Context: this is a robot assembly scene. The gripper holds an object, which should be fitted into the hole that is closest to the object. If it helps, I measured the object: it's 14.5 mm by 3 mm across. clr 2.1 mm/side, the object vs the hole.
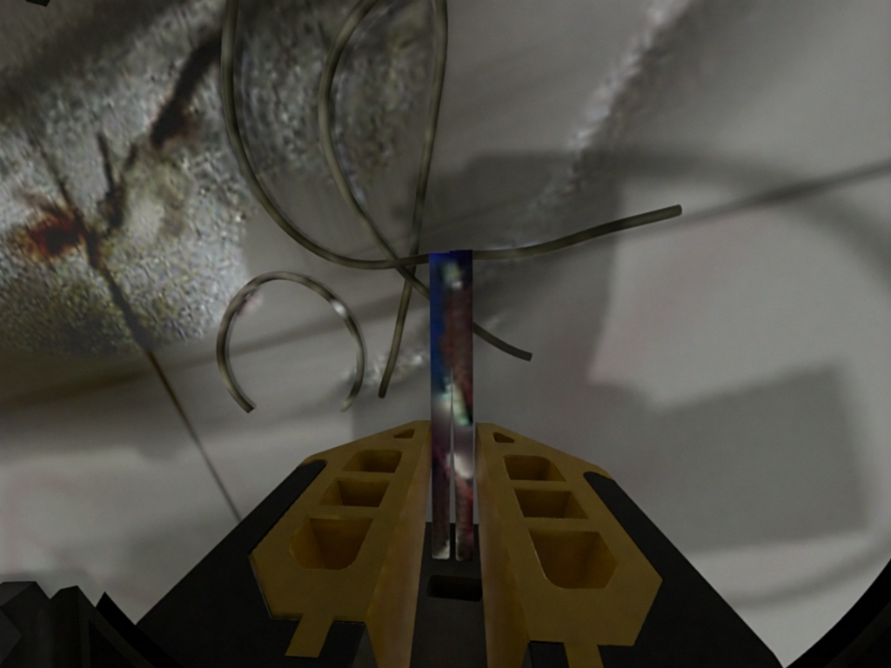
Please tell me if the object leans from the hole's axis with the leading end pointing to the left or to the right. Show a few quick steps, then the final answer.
Leading end at [452, 556]
50 mm back along its center line: [451, 435]
If it were straight, that would be at [429, 434]
The difference has a component of 21.8 px to the right
At about 3.24 px/mm, that's 21.8 / 3.24 = 6.7 mm
Its rear end leans asin(6.7 / 50) = 8° that way, so its leading end points to the left
Answer: left

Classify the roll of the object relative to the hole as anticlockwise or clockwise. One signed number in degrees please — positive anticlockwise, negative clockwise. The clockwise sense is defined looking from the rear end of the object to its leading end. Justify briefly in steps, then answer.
Across its leading end, its midline runs from [432, 555] to [473, 557]
Matched to the hole, that would run from [432, 553] to [473, 560]
So it's rolled about 9° anticlockwise
Answer: 9

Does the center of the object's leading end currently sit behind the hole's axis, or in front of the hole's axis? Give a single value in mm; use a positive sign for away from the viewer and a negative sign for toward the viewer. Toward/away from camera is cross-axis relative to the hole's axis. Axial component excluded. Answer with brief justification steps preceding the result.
Leading end at [452, 556], hole at [454, 587]
Gap along the axis ≈ 3.4 mm
Pushed straight in, it lands at [454, 563]
Its miss has a component of 22.9 px away from the viewer
Scale that way ≈ 2.88 px/mm
Offset = 22.9 / 2.88 = 8.0 mm
Answer: 8.0

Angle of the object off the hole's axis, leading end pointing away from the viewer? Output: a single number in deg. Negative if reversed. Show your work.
If it were straight, the object would be seen about 40° from end-on
It's seen about 37° from end-on
Its rear end leans 40 - 37 = 3° toward the viewer, so its leading end points away from the viewer
Answer: 3

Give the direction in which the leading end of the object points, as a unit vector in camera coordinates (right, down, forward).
[0.01, 0.95, 0.30]

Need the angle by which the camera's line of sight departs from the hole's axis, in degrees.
36 degrees
